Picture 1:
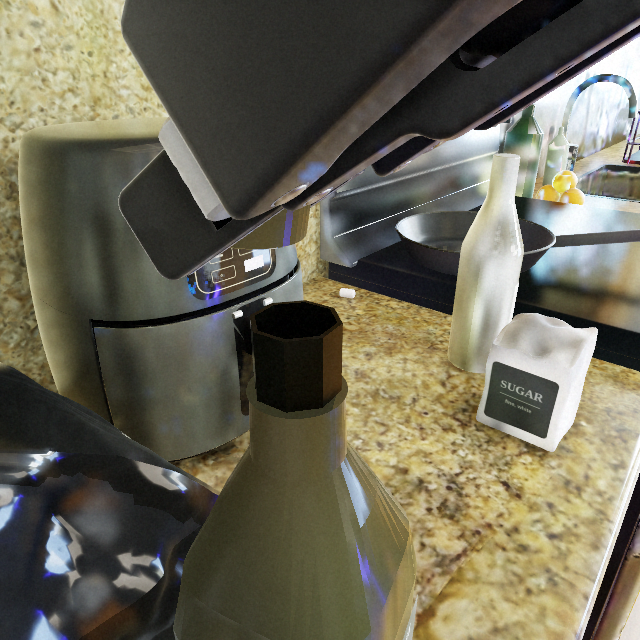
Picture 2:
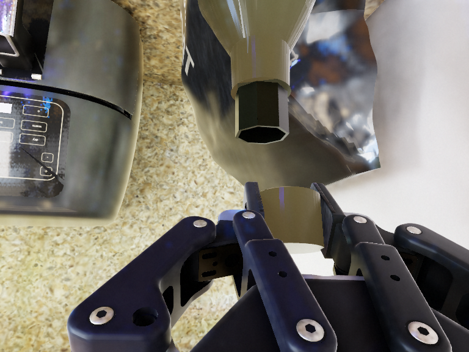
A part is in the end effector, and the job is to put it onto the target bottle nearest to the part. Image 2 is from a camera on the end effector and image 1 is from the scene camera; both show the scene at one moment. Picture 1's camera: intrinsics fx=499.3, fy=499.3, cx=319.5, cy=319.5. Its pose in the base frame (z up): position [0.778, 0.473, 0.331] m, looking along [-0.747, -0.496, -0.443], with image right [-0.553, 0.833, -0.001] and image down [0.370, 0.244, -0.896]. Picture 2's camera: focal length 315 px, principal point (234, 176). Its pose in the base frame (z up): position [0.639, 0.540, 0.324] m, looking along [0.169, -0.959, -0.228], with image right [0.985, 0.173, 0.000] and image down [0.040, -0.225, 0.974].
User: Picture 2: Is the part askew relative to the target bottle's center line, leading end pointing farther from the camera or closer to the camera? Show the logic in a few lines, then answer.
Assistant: If it were straight, the part would be seen about 81° from end-on
It's seen about 72° from end-on
Its rear end leans 81 - 72 = 9° closer to the camera, so its leading end points farther from the camera
Final answer: Farther

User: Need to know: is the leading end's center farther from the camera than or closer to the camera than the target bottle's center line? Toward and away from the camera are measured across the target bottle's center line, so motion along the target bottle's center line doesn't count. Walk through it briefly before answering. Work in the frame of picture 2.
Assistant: Picture 2: leading end at (286, 196), target bottle at (261, 135)
Picture 1: leading end at (240, 225), target bottle at (295, 319)
Let g be the gap along the axis, d the offset away from picture 2's camera, and s the offset to the right in picture 2
s ≈ 11.4 mm
In picture 2 it looks 30.4 mm out along the axis: 0.94 g + 0.35 d - 0.01 s = 30.4
In picture 1 it looks -12.5 mm across the axis (right is positive): -0.94 d - 0.33 s = -12.5
Solving: g = 29.0 mm, d = 9.3 mm
Final answer: Farther

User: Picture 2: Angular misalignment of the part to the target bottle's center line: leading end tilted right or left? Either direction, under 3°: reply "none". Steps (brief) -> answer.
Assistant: Leading end at (286, 196)
20 mm back along its center line: (288, 237)
If it were straight, that would be at (288, 238)
The difference has a component of 0.0 px left
At about 2.13 px/mm, that's 0.0 / 2.13 = 0.0 mm
Its rear end leans asin(0.0 / 20) = 0° that way
Final answer: none

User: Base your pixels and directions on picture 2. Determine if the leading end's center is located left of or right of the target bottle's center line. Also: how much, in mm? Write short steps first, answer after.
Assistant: Leading end at (286, 196), target bottle at (261, 135)
Gap along the axis ≈ 29.2 mm
Pushed straight on, it lands at (284, 140)
Its miss has a component of 22.8 px right
Scale that way ≈ 2.0 px/mm
Offset = 22.8 / 2.0 = 11.4 mm
Final answer: 11.4 mm right
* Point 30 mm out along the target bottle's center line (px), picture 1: (292, 212)
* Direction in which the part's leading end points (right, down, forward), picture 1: [-0.15, 0.87, 0.48]
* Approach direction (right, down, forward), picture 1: [0.00, 0.90, 0.44]
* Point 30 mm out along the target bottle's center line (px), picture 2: (263, 195)
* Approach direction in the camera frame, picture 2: [0.00, -0.97, 0.23]
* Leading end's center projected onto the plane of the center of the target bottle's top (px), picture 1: (248, 333)

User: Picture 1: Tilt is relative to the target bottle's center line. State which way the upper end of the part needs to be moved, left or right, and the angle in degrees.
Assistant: Left, 8 degrees

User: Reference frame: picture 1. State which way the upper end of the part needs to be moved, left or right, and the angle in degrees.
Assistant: Left, 8 degrees
